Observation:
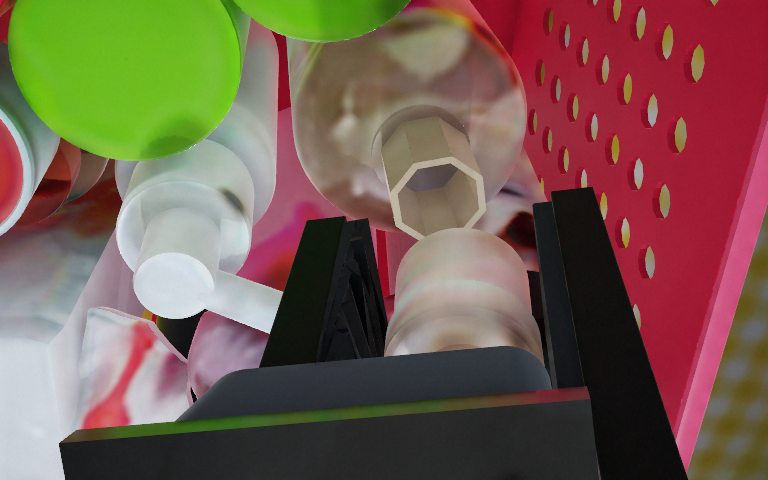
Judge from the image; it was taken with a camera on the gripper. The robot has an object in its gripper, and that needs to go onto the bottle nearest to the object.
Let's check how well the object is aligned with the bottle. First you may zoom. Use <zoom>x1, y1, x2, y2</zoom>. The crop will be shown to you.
<zoom>260, 30, 610, 380</zoom>
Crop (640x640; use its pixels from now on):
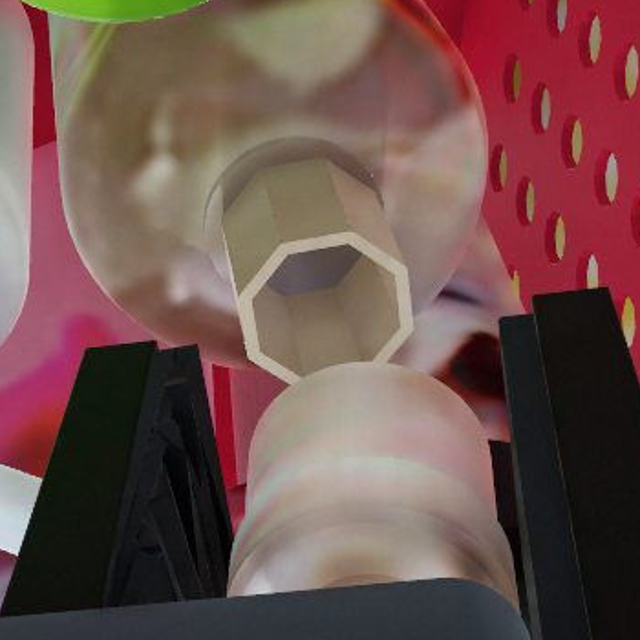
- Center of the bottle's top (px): (327, 315)
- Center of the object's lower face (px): (369, 467)
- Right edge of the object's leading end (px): (488, 442)
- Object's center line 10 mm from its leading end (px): (366, 525)
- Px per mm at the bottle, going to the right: 9.1
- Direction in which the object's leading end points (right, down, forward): [0.10, -0.49, 0.86]
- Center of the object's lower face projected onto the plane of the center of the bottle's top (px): (330, 344)
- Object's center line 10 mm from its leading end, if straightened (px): (387, 525)
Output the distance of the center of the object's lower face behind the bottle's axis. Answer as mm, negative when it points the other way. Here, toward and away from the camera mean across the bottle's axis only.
+3.7
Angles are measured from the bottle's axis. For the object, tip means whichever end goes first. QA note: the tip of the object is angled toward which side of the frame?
Right
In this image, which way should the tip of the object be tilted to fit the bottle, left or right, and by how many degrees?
Left, 10.4 degrees
